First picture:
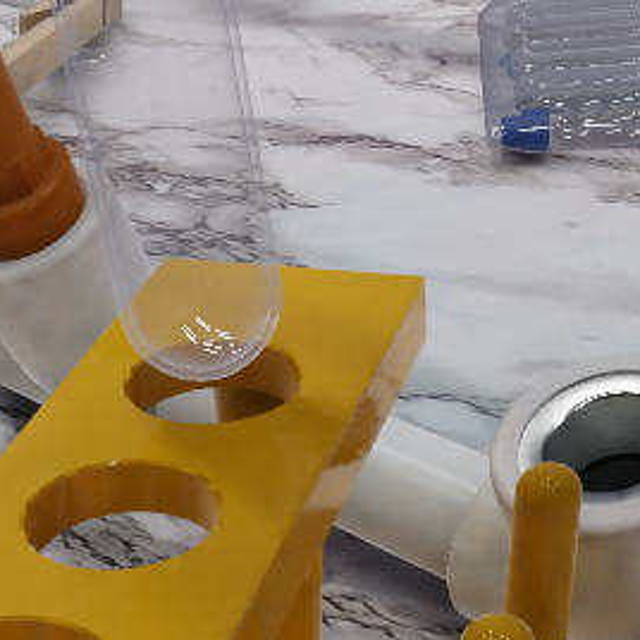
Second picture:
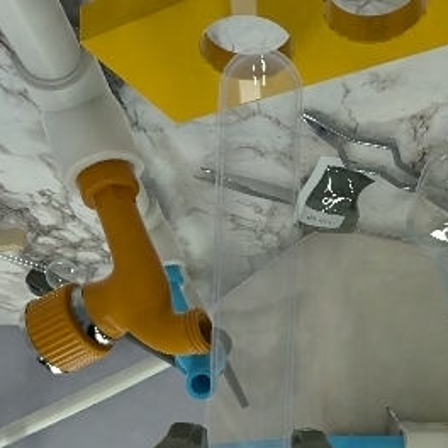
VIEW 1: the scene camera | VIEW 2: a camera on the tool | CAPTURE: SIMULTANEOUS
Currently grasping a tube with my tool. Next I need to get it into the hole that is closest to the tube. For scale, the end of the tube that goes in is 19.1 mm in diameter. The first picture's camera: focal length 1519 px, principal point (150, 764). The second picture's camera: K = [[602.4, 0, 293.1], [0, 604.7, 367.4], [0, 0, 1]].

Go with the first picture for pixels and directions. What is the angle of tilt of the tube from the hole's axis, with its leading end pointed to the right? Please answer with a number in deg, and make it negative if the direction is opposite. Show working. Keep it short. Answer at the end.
Leading end at (215, 376)
30 mm back along its center line: (164, 115)
If it were straight, that would be at (199, 122)
The difference has a component of 35.5 px to the left
At about 9.08 px/mm, that's 35.5 / 9.08 = 3.9 mm
Its tail end leans asin(3.9 / 30) = 7° that way, so its leading end points to the right
=> 7
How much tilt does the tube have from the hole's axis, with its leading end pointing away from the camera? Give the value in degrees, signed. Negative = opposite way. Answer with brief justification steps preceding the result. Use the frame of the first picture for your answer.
If it were straight, the tube would be seen about 63° from end-on
It's seen about 74° from end-on
Its tail end leans 74 - 63 = 11° further from the camera, so its leading end points nearer to the camera
=> -11
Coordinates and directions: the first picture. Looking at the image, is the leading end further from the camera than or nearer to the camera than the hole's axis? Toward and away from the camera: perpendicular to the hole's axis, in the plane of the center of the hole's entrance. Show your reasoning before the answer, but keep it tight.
The first picture: leading end at (215, 376), hole at (213, 379)
The second picture: leading end at (262, 50), hole at (247, 50)
Let g be the gap along the axis, d the offset away from the first picture's camera, and s the offset to the right in the first picture
s ≈ 0.2 mm
In the first picture it looks 0.4 mm out along the axis: 0.89 g + 0.46 d = 0.4
In the second picture it looks 3.6 mm across the axis (right is positive): -0.63 d - 0.78 s = 3.6
Solving: g = 3.5 mm, d = -6.0 mm
=> Nearer
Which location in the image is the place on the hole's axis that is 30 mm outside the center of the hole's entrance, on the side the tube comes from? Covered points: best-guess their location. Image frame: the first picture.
(198, 136)
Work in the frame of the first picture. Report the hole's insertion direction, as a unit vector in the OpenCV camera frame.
[0.08, 0.75, 0.66]
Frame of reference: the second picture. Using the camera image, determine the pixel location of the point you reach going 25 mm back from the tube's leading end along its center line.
(259, 161)
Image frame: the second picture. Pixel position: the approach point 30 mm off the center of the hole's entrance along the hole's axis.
(245, 168)
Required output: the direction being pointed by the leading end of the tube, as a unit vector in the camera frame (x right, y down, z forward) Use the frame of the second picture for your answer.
[0.04, -1.00, -0.07]
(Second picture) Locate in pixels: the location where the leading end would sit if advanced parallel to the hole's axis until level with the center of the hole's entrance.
(262, 37)
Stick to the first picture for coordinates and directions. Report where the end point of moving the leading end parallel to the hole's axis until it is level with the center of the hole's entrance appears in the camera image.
(216, 401)
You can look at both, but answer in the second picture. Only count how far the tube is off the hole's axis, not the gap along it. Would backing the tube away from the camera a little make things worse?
No
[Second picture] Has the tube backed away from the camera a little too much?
No
